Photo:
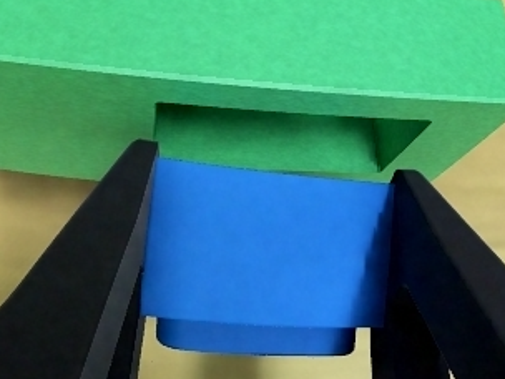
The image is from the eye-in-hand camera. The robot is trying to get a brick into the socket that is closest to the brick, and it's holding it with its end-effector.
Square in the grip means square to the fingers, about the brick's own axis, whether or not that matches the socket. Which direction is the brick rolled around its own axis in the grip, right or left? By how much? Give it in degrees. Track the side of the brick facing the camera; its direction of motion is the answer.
Right, 6°
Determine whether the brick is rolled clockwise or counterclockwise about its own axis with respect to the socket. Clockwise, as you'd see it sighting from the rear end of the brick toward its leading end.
Clockwise
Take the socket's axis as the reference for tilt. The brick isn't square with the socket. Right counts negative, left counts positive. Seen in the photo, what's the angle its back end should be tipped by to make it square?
-7°
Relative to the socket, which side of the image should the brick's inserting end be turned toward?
Left
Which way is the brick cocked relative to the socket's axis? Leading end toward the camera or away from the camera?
Toward
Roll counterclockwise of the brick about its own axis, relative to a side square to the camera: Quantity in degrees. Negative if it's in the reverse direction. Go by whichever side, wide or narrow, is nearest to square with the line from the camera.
-12
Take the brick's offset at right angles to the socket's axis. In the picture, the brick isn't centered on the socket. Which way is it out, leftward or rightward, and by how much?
Leftward, 2 mm
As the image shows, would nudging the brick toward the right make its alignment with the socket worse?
No
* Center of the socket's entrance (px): (284, 144)
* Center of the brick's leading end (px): (270, 174)
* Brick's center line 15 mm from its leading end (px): (260, 283)
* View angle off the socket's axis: 67°
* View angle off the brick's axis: 87°
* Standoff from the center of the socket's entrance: 5 mm
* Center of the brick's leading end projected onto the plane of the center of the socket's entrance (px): (269, 144)
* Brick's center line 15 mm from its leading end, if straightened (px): (274, 284)
